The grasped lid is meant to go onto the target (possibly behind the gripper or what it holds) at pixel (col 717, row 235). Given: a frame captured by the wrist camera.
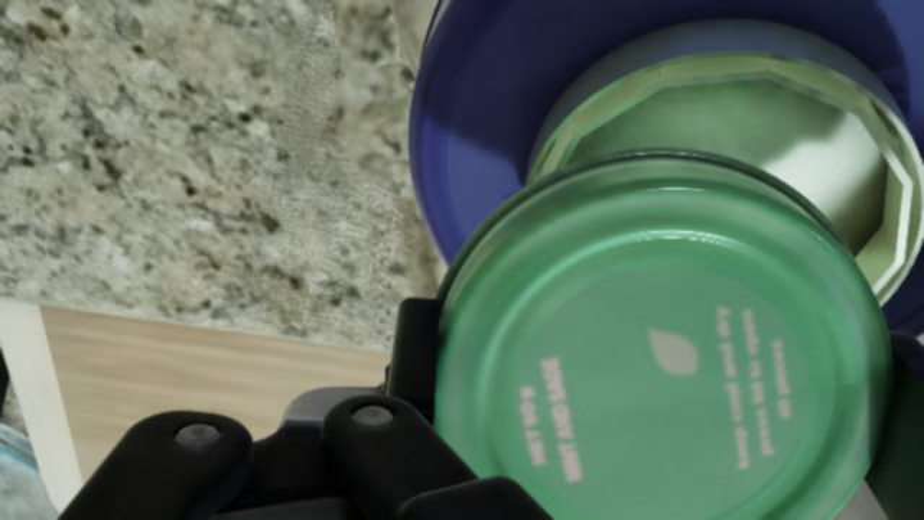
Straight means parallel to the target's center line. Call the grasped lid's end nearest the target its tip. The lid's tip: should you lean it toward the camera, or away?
toward
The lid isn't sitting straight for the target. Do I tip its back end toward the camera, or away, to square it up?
Away
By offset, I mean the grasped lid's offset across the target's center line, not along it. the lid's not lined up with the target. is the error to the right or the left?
to the left
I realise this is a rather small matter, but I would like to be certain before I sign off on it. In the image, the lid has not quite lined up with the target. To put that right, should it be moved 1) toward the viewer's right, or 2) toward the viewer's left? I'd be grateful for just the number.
1
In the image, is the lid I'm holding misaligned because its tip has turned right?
No
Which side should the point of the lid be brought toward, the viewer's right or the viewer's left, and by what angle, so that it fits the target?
The viewer's right, 9°
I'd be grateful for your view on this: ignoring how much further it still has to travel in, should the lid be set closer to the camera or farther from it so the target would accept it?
closer
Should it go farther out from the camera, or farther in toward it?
Farther in toward the camera, 10 mm.
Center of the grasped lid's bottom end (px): [646, 364]
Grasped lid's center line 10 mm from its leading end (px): [656, 391]
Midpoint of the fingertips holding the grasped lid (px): [641, 351]
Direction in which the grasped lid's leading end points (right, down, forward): [0.02, -0.33, 0.95]
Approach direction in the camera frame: [0.13, -0.61, 0.78]
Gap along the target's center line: 21 mm
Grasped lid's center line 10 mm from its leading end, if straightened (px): [647, 408]
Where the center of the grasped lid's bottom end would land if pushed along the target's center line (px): [645, 283]
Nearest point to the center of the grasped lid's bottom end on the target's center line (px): [725, 315]
